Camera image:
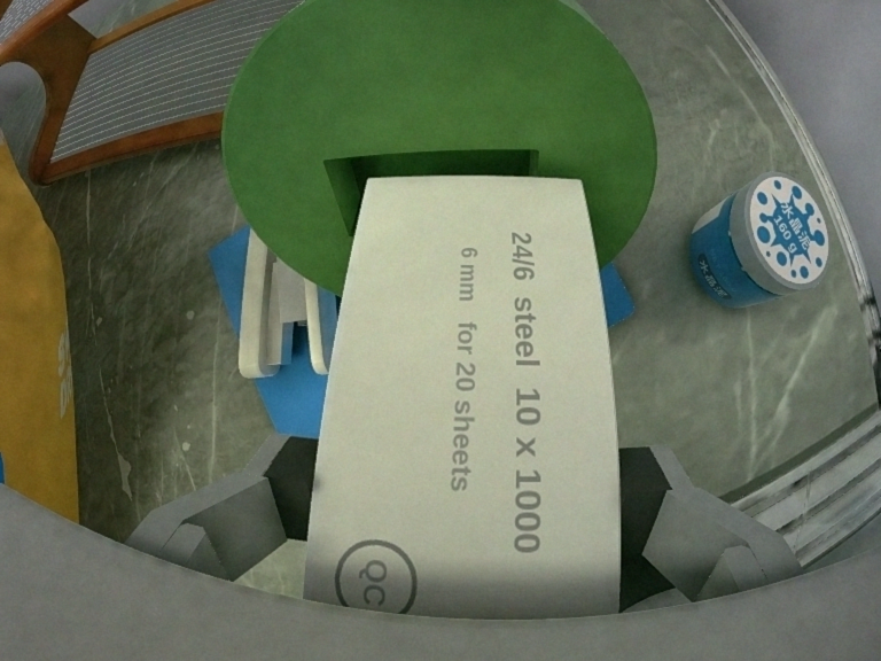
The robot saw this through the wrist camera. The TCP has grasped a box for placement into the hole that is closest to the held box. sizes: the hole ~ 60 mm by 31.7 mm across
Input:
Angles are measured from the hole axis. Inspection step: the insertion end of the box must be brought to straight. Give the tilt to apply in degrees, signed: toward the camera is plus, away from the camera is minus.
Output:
-6°

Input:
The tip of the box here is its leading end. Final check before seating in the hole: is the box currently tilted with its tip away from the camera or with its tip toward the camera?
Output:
It is tilted with its tip 6° toward the camera.

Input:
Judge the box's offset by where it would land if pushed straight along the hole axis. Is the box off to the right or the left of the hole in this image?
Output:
The right

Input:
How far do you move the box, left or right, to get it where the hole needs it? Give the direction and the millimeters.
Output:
12.5 mm left

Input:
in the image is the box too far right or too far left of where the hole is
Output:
too far right

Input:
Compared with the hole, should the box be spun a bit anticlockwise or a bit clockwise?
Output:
anticlockwise

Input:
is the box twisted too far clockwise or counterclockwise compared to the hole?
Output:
clockwise

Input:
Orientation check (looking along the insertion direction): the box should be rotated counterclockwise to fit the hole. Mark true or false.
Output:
True

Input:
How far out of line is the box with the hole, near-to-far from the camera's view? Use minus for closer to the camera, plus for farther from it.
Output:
+3.3 mm

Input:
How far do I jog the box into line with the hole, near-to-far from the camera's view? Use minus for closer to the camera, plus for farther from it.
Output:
-3.3 mm
